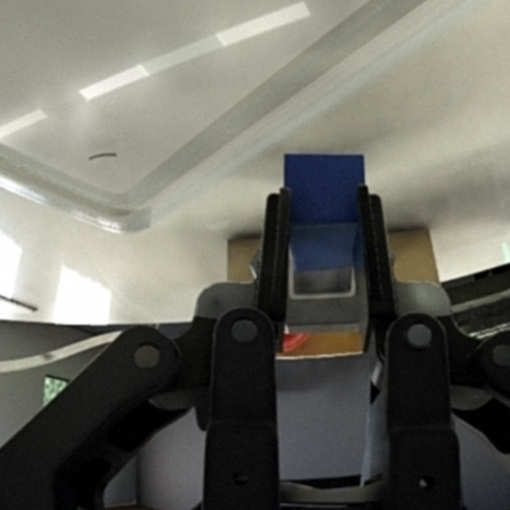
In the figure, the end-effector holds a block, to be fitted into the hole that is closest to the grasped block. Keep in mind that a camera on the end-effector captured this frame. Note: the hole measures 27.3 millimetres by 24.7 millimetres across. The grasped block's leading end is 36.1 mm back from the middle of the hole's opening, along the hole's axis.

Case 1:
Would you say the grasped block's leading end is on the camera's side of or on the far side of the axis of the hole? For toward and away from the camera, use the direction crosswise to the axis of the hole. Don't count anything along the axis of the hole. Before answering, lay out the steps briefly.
Leading end at [324, 239], hole at [323, 261]
Gap along the axis ≈ 36.1 mm
Pushed straight in, it lands at [322, 273]
Its miss has a component of 11.8 px towards the camera
Scale that way ≈ 2.3 px/mm
Offset = 11.8 / 2.3 = 5.1 mm
=> camera's side
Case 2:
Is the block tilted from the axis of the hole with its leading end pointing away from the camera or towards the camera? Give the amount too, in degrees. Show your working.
Leading end at [324, 239]
30 mm back along its center line: [325, 181]
If it were straight, that would be at [327, 196]
The difference has a component of 15.2 px away from the camera
At about 3.23 px/mm, that's 15.2 / 3.23 = 4.7 mm
Its rear end leans asin(4.7 / 30) = 9° that way, so its leading end points towards the camera
=> towards, 9°
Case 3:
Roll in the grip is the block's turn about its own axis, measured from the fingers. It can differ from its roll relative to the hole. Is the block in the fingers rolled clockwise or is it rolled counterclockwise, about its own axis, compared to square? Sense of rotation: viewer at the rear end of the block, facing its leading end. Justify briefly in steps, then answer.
Across its leading end, its midline runs from [293, 241] to [355, 237]
Square in the fingers, that would run from [293, 239] to [356, 239]
So it's rolled about 4° counterclockwise
=> counterclockwise
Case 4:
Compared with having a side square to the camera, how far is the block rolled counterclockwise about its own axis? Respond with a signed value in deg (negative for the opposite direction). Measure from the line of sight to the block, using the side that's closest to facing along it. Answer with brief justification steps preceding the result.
Across its leading end, its midline runs from [293, 241] to [355, 237]
Square to the camera, that would run from [293, 239] to [356, 239]
So it's rolled about 5° counterclockwise
=> +5
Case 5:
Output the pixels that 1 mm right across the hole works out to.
2.5
